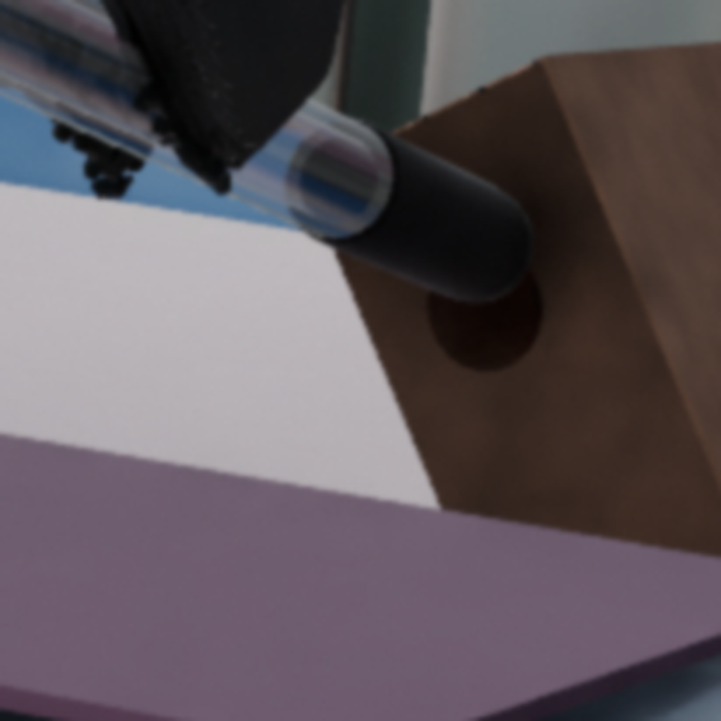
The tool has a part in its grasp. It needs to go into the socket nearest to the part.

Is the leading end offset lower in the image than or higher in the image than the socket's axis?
Higher
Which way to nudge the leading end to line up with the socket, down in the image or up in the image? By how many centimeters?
0.47 cm down
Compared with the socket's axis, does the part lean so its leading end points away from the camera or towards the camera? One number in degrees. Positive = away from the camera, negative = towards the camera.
+4.1
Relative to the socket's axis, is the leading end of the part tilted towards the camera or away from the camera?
Away
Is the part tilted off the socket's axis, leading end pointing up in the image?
No
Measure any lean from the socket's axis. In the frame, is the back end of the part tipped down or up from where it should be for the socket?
up
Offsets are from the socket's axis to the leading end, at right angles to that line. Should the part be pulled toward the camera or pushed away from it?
pushed
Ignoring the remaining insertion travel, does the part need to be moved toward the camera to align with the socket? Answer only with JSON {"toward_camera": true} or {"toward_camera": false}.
{"toward_camera": false}
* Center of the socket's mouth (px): (484, 308)
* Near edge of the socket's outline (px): (542, 299)
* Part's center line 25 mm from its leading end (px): (358, 188)
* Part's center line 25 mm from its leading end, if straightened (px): (347, 270)
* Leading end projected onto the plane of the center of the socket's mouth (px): (491, 248)
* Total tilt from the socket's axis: 14.4 degrees
